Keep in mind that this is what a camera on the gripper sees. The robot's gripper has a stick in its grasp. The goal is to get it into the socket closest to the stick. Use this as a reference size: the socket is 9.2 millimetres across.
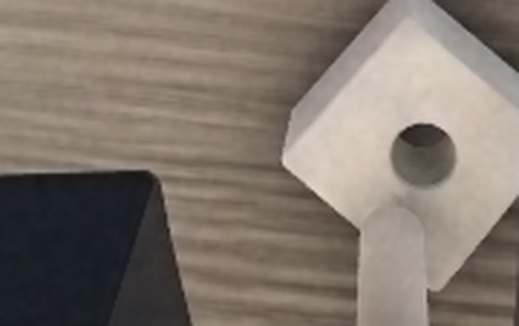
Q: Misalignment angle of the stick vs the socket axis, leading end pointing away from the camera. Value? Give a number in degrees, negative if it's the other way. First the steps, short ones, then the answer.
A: Leading end at (391, 233)
10 mm back along its center line: (392, 281)
If it were straight, that would be at (390, 274)
The difference has a component of 6.7 px farther from the camera
At about 7.43 px/mm, that's 6.7 / 7.43 = 0.9 mm
Its rear end leans asin(0.9 / 10) = 5° that way, so its leading end points closer to the camera
=> -5
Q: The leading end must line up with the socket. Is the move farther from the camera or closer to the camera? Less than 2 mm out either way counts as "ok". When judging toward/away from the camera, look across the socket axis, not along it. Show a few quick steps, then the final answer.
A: Leading end at (391, 233), socket at (423, 157)
Gap along the axis ≈ 3.2 mm
Pushed straight in, it lands at (391, 221)
Its miss has a component of 64.1 px farther from the camera
Scale that way ≈ 6.84 px/mm
Offset = 64.1 / 6.84 = 9.4 mm
=> closer
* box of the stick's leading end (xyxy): [360, 204, 423, 263]
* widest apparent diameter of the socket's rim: 66 px
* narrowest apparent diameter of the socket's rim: 64 px
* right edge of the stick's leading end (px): (423, 233)
